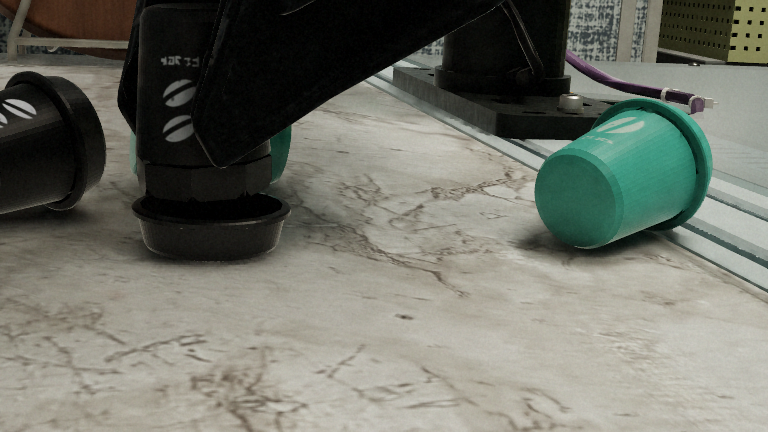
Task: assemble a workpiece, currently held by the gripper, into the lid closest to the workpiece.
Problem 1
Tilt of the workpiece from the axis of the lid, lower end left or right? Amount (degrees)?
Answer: right, 3°
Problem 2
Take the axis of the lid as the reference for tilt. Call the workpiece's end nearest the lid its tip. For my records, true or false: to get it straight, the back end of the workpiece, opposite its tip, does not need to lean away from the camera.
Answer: False
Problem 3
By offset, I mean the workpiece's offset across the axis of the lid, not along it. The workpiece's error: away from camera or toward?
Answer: Away from the camera.
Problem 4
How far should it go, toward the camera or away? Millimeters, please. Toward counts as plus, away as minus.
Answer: +2.2 mm
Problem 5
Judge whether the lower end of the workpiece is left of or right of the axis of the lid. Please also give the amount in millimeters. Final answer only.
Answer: left, 1.8 mm
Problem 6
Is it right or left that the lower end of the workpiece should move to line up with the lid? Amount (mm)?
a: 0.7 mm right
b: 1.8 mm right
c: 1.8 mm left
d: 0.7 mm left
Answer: b
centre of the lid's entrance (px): (212, 203)
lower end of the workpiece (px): (204, 185)
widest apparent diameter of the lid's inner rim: 142 px
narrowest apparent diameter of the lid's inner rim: 32 px
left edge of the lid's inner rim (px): (140, 202)
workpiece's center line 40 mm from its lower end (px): (198, 10)
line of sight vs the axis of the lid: 77°
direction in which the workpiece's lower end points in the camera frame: [-0.01, 0.96, 0.27]
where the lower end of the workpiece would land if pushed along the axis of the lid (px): (204, 201)
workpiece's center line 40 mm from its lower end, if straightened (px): (206, 10)
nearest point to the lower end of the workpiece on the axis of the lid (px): (212, 187)
